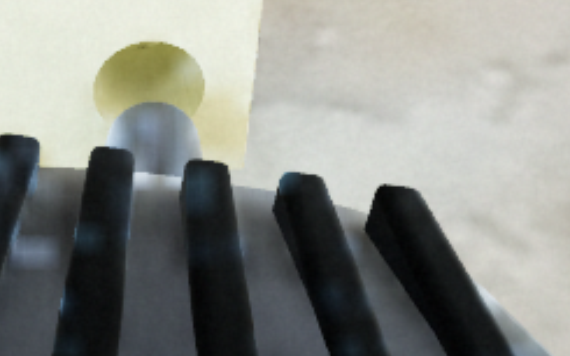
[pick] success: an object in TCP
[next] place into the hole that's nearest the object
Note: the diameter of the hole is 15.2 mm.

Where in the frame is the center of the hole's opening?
[148, 90]

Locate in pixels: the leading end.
[153, 142]

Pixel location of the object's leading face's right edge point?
[199, 136]

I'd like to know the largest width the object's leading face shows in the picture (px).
93

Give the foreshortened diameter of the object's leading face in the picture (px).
85

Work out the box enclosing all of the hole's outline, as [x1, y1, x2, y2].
[92, 40, 205, 136]

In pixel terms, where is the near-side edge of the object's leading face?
[147, 98]

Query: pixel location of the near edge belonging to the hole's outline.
[141, 41]

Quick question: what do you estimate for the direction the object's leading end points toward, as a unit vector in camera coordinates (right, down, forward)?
[0.08, -0.45, 0.89]

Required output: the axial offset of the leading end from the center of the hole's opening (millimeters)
9.7

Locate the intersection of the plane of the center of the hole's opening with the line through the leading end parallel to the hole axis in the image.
[146, 100]

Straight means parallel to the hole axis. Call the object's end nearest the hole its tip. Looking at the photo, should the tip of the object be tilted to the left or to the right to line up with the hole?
To the left.

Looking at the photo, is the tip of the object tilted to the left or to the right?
To the right.

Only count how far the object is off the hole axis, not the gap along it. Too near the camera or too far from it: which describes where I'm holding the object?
Too far from it.

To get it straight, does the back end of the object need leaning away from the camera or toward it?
Away from the camera
